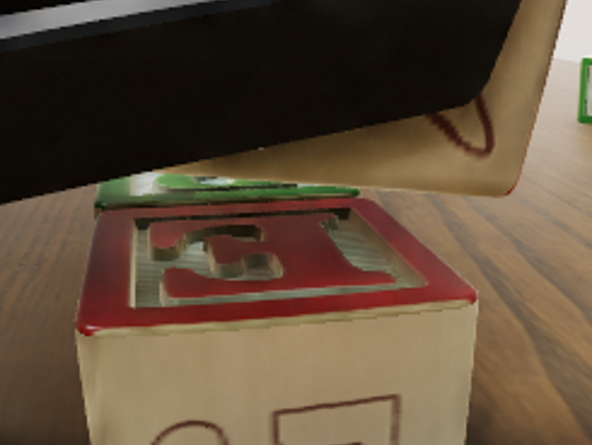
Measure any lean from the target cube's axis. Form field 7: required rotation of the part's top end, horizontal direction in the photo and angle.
Left, 8.6°
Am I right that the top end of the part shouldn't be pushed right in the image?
Yes
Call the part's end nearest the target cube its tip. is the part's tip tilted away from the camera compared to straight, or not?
yes
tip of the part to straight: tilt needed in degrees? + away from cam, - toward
-10.4°
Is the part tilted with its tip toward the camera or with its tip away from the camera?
It's tilted 10.4° with its tip away from the camera.
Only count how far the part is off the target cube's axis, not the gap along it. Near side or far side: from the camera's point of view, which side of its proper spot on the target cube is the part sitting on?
Far side
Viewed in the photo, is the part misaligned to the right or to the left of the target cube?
Right
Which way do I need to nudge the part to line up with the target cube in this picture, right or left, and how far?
Left, 4 mm
